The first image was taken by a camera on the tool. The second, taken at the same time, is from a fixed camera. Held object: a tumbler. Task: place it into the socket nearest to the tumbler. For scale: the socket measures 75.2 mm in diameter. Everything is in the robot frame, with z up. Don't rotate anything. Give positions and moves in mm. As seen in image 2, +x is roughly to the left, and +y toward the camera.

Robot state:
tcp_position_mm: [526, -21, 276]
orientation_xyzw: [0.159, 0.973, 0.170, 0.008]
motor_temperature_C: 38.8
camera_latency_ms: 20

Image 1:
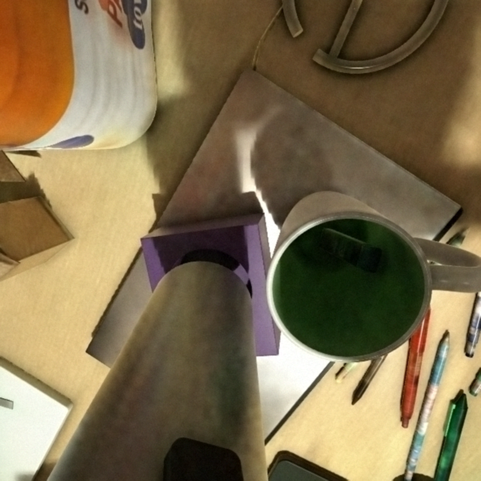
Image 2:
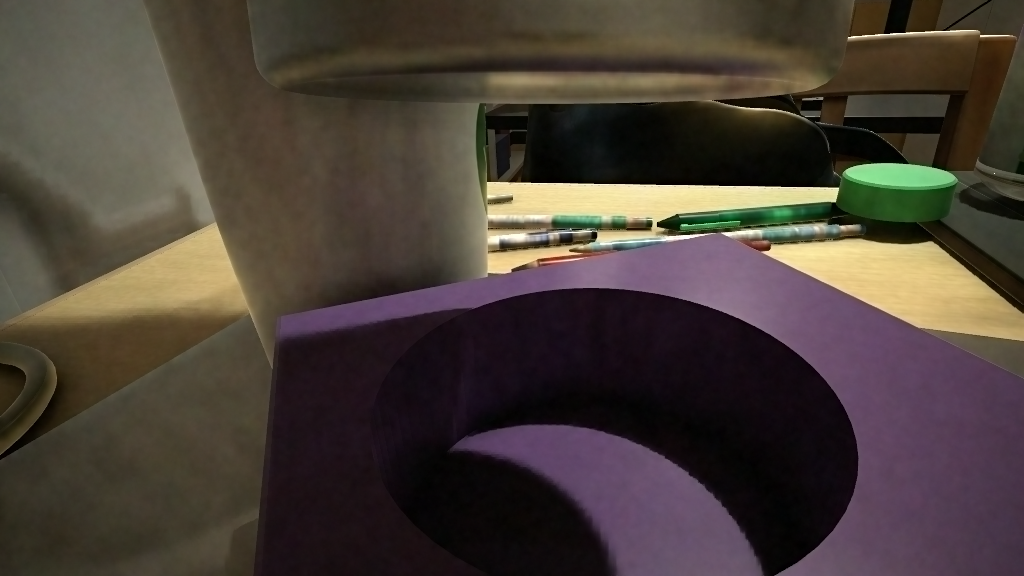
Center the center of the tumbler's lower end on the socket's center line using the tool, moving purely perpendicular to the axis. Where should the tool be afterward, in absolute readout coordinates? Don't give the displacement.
[518, -15, 276]
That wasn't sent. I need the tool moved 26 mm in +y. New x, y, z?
[526, 5, 276]
